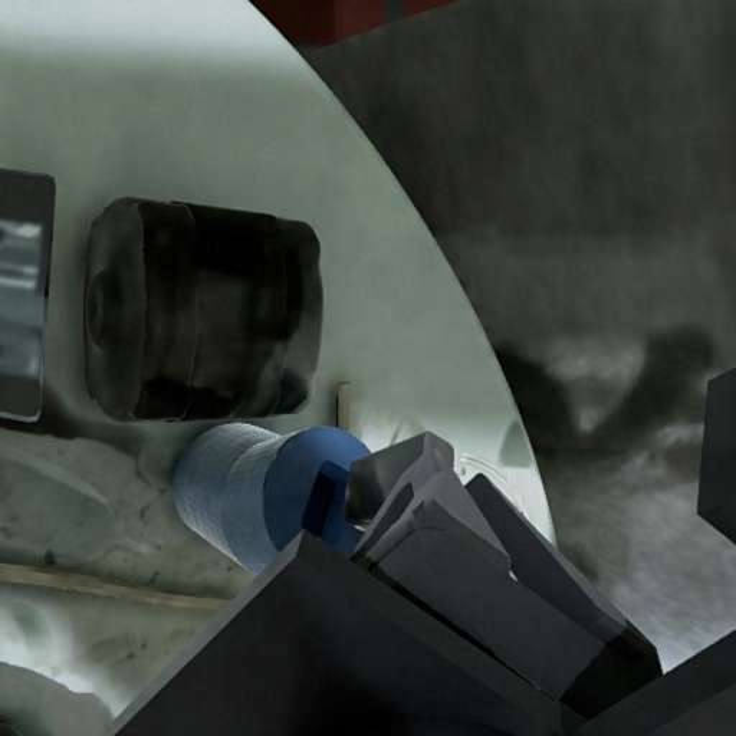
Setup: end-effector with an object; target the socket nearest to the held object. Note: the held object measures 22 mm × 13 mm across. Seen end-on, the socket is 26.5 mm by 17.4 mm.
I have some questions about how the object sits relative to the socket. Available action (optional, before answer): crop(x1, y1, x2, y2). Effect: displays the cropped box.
crop(260, 450, 410, 600)
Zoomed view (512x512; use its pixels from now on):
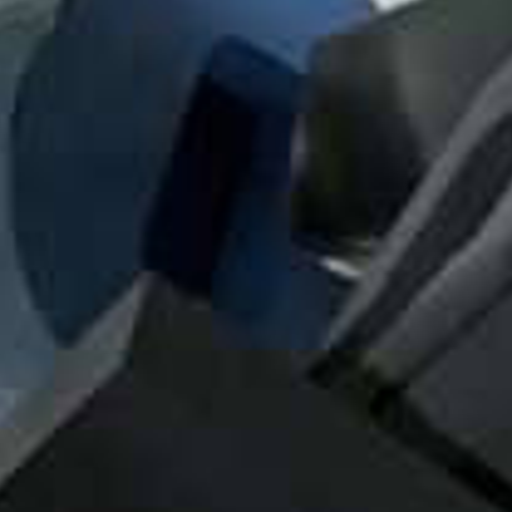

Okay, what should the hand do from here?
Tilt the object's back end 7° toward the bottom of the picture and 7° to the near side, pivoting on its leading end. Twist it 5° clockwise, as seen from its back end. Then slide it straight in.

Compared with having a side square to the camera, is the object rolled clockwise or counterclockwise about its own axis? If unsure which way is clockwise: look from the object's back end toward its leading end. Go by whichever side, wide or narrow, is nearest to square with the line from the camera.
clockwise
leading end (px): (336, 160)
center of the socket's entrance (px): (242, 178)
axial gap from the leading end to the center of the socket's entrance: 15.9 mm
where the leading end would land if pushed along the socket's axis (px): (243, 175)
